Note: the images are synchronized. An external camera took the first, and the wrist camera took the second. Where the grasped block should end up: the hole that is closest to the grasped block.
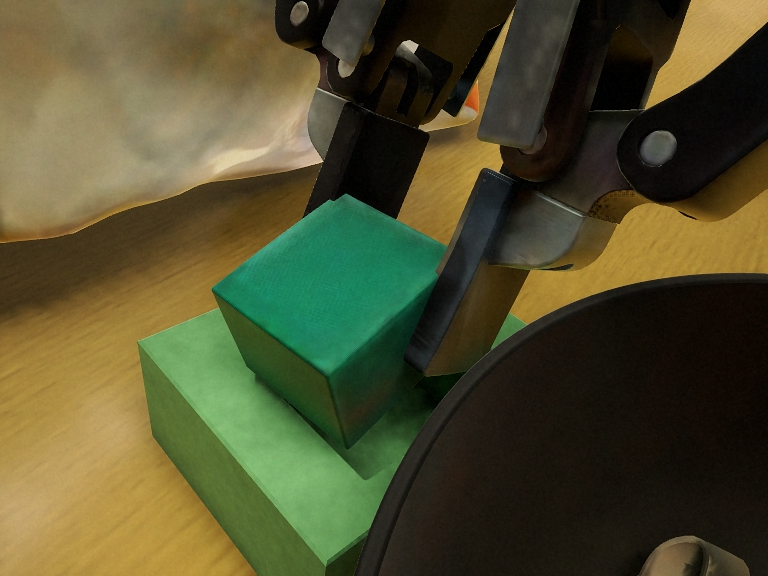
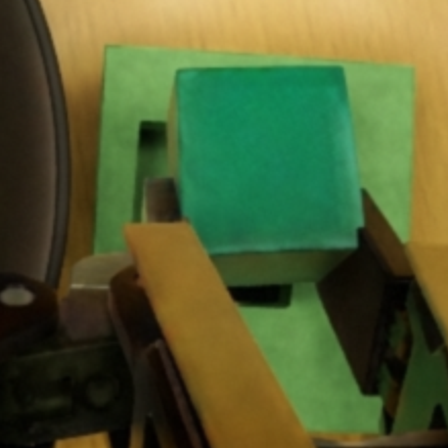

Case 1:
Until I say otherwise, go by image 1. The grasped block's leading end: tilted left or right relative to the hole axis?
right
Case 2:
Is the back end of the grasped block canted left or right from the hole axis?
left
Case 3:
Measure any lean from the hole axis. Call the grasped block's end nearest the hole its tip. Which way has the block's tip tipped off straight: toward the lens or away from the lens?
Away from the lens, by 11°.
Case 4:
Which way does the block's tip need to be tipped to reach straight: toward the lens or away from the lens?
Toward the lens, by 11°.
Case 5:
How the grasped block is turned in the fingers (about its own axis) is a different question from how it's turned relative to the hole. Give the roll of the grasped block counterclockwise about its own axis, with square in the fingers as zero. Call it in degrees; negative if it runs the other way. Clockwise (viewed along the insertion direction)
3
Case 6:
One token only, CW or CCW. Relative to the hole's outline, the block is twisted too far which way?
CCW
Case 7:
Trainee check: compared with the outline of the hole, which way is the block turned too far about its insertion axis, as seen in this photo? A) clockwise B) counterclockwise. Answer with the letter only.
B
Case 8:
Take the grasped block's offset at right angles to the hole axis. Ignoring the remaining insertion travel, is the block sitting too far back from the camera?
Yes.
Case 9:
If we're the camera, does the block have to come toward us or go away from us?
toward us
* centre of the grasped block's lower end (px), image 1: (355, 351)
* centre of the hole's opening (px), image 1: (379, 384)
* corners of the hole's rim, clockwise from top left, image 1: (260, 375), (389, 310), (495, 393), (366, 483)
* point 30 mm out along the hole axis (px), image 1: (396, 270)
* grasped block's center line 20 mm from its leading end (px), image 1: (340, 286)
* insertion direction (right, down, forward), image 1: [-0.11, 0.79, 0.61]
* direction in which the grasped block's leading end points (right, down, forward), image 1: [0.10, 0.67, 0.74]
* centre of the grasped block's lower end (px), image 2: (246, 200)
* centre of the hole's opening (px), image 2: (215, 215)
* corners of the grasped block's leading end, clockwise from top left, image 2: (164, 119), (314, 117), (331, 283), (172, 289)
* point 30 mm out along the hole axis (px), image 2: (231, 210)
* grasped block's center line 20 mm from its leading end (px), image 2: (263, 165)
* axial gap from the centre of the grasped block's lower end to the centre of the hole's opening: 7.1 mm
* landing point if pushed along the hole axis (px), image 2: (242, 201)
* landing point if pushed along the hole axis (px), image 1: (352, 375)
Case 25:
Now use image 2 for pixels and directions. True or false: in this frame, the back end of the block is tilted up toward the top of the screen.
True
